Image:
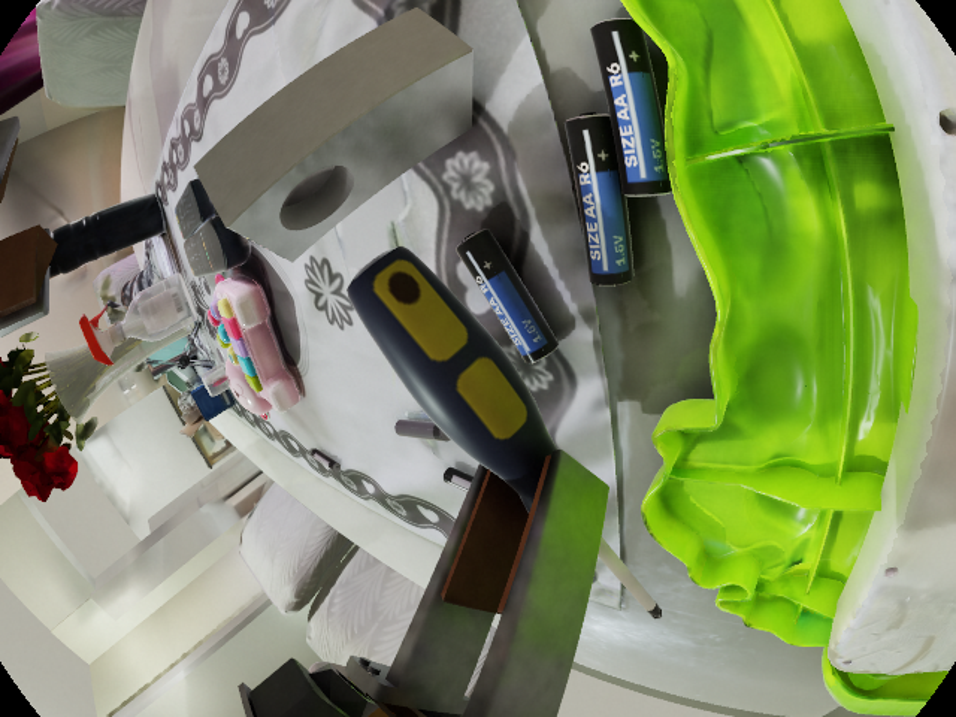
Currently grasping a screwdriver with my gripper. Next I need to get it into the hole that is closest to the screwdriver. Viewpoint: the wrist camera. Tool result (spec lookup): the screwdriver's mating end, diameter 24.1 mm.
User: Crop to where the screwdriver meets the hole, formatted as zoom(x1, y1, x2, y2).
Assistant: zoom(190, 60, 680, 550)
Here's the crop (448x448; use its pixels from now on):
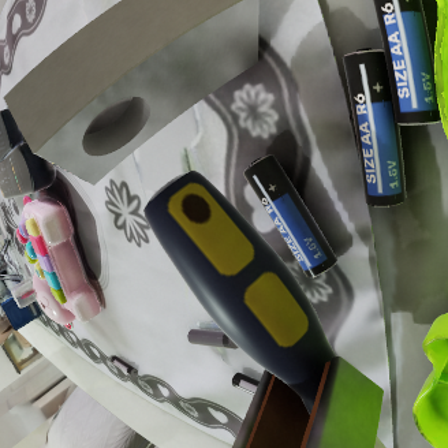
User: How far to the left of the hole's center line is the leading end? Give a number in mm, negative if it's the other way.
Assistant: -0.9
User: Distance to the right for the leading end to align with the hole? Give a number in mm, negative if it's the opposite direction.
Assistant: -0.9
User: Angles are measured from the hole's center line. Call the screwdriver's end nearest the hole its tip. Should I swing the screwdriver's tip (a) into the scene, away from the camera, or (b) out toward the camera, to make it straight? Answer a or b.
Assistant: a
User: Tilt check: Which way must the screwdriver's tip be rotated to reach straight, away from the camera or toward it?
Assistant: The tip must be rotated 13° away from the camera.
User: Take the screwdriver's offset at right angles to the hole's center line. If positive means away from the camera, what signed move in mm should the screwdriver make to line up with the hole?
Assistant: -6.8 mm
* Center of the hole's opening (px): (117, 127)
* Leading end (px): (166, 186)
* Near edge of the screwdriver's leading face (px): (163, 183)
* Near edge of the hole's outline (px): (103, 109)
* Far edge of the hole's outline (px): (128, 142)
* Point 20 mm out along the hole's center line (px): (151, 172)
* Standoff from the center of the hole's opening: 23.9 mm
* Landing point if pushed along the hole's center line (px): (125, 134)
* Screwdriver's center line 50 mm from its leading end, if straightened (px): (267, 315)
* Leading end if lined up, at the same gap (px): (158, 182)
